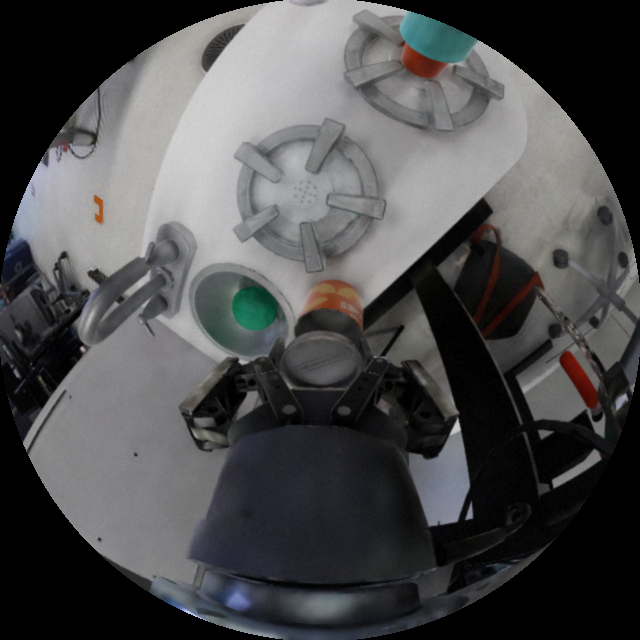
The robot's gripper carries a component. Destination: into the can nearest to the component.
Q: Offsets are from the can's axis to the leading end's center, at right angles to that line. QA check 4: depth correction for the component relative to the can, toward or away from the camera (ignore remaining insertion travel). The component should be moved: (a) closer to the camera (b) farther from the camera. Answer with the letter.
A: b
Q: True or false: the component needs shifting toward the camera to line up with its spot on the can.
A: False
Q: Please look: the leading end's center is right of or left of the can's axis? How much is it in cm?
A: left, 0.10 cm
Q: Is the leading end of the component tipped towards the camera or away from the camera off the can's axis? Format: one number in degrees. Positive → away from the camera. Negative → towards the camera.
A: 5
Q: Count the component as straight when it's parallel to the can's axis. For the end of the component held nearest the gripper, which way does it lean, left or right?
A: right
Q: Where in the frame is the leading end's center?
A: [321, 360]
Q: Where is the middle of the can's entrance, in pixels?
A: [327, 337]
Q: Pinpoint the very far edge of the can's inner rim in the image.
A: [323, 359]
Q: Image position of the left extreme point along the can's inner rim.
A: [295, 330]
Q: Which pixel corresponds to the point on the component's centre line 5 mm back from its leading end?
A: [321, 365]
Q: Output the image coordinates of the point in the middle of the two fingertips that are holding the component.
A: [322, 347]
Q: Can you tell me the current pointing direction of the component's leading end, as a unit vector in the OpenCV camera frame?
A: [0.01, -0.55, 0.84]
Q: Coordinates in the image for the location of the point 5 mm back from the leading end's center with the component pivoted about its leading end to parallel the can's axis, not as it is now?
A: [320, 365]
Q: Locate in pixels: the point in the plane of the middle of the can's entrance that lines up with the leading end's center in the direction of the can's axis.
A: [327, 334]
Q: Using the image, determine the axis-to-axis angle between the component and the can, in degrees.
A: 10°
